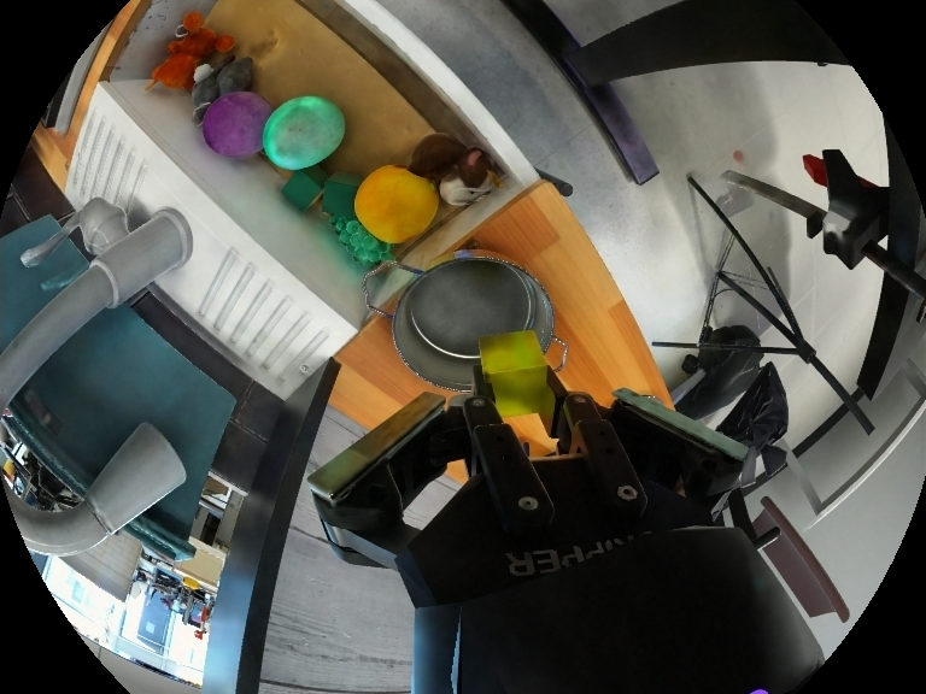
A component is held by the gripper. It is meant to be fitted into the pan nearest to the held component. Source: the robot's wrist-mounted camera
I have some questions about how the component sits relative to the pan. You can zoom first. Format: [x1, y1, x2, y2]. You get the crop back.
[350, 160, 680, 490]
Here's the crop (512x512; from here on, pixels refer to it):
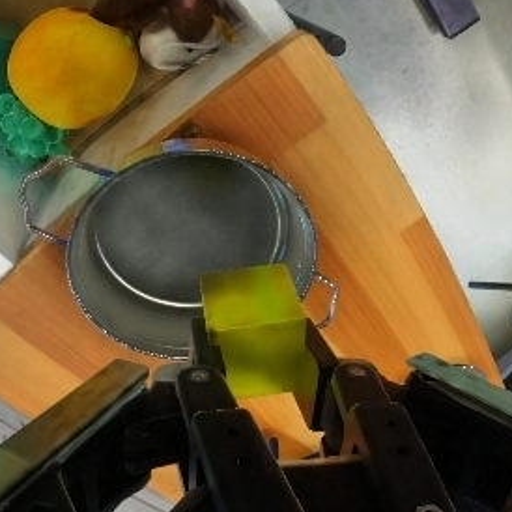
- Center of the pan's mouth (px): [193, 269]
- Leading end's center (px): [244, 304]
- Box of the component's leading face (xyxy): [198, 261, 285, 343]
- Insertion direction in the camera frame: [-0.04, -0.60, 0.80]
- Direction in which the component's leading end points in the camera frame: [-0.05, -0.59, 0.81]
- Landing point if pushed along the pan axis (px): [233, 257]
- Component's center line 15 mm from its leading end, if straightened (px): [251, 334]

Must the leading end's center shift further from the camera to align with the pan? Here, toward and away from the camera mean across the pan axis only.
Yes

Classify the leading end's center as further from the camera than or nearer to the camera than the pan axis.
Nearer

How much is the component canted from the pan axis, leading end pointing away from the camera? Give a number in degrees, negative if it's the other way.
1

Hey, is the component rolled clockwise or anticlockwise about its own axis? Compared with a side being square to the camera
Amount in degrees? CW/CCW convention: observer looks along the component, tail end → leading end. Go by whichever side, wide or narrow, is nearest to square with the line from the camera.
Clockwise, 8 deg

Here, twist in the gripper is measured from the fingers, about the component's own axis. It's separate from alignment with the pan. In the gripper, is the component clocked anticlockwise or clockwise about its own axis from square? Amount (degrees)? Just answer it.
Anticlockwise, 9 deg
